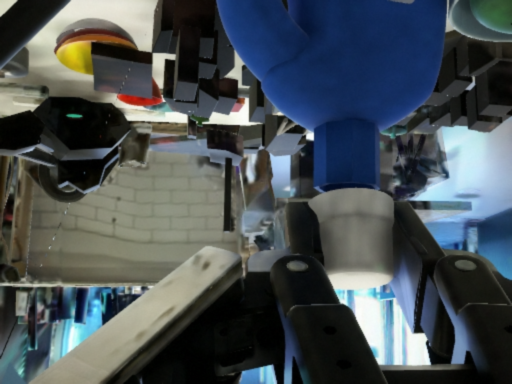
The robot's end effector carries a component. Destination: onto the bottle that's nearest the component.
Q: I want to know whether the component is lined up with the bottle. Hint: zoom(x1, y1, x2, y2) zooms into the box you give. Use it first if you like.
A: zoom(270, 160, 430, 320)
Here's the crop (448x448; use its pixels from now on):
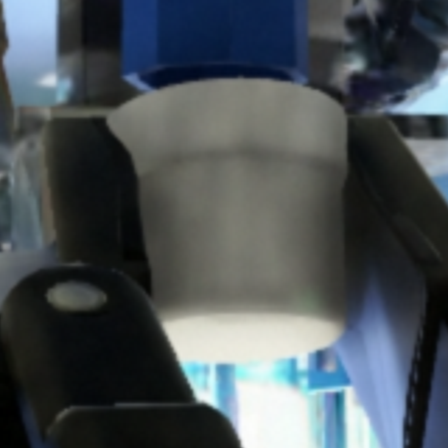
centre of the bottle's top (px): (215, 79)
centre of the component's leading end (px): (222, 126)
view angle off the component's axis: 68°
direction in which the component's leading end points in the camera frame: [0.01, -0.91, 0.40]
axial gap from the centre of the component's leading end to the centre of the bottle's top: 5.9 mm
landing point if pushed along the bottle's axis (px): (222, 71)
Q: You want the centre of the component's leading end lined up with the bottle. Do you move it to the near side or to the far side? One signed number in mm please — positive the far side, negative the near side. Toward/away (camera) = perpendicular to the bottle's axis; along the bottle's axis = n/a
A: 4.7
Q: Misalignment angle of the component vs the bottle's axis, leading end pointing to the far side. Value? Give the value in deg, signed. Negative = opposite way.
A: 13
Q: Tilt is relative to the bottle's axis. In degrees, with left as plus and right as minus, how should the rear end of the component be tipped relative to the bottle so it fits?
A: +3°
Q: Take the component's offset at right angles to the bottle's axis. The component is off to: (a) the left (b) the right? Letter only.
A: b
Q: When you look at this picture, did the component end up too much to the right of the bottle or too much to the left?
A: right
